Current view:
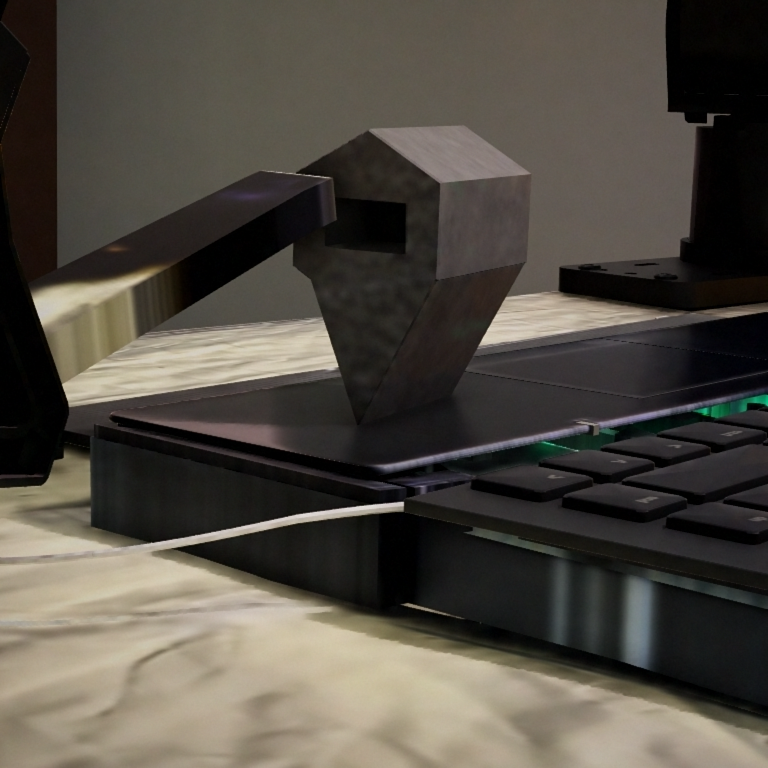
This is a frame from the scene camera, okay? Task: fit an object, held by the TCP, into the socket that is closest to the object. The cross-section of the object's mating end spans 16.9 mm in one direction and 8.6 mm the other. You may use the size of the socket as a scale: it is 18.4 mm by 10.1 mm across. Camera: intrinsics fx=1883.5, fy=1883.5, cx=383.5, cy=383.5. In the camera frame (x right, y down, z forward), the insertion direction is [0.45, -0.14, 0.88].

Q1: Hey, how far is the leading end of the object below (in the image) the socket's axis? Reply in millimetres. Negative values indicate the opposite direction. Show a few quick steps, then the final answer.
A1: Leading end at [299, 194], socket at [364, 225]
Gap along the axis ≈ 7.5 mm
Pushed straight in, it lands at [317, 192]
Its miss has a component of 37.8 px up in the image
Scale that way ≈ 5.07 px/mm
Offset = 37.8 / 5.07 = 7.5 mm
=> -7.5
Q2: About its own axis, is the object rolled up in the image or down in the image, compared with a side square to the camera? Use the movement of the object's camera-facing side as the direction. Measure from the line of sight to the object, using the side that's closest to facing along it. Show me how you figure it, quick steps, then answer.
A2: Across its leading end, its midline runs from [298, 173] to [300, 215]
Square to the camera, that would run from [289, 175] to [309, 213]
So it's rolled about 28° down in the image
=> Down
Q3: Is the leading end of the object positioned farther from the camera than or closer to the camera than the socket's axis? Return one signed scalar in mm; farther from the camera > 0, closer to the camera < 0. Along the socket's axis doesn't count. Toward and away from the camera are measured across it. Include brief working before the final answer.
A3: Leading end at [299, 194], socket at [364, 225]
Gap along the axis ≈ 7.5 mm
Pushed straight in, it lands at [317, 192]
Its miss has a component of 43.0 px farther from the camera
Scale that way ≈ 4.45 px/mm
Offset = 43.0 / 4.45 = 9.7 mm
=> 9.7
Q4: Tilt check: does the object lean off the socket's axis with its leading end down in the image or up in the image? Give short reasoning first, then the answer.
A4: Leading end at [299, 194]
50 mm back along its center line: [166, 264]
If it were straight, that would be at [156, 207]
The difference has a component of 56.8 px down in the image
At about 5.82 px/mm, that's 56.8 / 5.82 = 9.8 mm
Its back end leans asin(9.8 / 50) = 11° that way, so its leading end points up in the image
=> Up
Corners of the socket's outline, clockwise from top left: [324, 196], [407, 202], [405, 254], [323, 247]
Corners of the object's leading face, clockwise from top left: [260, 170], [337, 176], [338, 218], [262, 211]
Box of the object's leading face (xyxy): [260, 170, 338, 218]
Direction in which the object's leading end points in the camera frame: [0.42, -0.33, 0.85]
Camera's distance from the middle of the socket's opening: 37.2 cm
